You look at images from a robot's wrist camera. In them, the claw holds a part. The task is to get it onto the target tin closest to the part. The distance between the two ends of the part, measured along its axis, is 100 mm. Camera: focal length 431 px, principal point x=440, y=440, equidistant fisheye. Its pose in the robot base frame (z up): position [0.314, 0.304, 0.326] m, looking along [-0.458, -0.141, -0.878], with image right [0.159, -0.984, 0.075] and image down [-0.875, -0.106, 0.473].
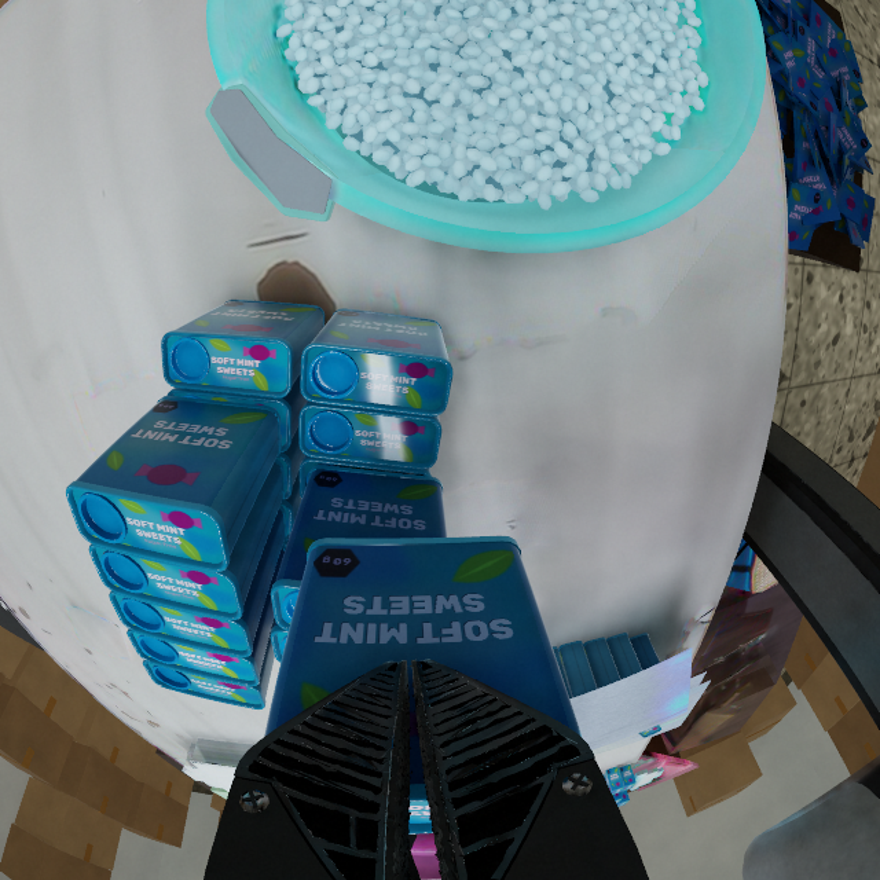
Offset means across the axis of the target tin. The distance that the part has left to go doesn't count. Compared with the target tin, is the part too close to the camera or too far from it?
Too far
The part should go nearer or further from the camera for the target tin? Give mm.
Nearer, 6.1 mm.
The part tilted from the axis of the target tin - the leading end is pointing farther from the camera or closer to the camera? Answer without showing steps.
farther
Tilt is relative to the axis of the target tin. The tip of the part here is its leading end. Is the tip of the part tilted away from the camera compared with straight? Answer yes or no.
yes
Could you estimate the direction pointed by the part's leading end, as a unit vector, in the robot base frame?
[-0.07, -0.02, -1.00]
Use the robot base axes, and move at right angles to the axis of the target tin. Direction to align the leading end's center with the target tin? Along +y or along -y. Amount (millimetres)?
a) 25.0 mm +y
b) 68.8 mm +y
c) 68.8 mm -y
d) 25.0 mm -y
a
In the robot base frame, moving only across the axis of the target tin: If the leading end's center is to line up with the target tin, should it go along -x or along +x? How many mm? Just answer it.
+x, 4.8 mm
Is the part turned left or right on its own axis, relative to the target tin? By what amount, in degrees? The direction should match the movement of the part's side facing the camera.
left, 8 deg
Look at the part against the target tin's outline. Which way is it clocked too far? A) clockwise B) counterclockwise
B
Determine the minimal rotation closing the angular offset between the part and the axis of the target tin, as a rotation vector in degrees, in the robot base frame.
[1, -4, 0]
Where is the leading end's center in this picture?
x=414, y=572
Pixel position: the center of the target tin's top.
x=368, y=438
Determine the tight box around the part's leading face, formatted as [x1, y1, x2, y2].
[309, 535, 519, 603]
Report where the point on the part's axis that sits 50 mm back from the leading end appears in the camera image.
x=418, y=673
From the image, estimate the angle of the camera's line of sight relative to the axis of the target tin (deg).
28 deg
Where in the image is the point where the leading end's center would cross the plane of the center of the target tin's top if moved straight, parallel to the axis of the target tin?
x=410, y=450
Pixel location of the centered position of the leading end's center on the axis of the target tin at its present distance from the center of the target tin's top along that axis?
x=352, y=559
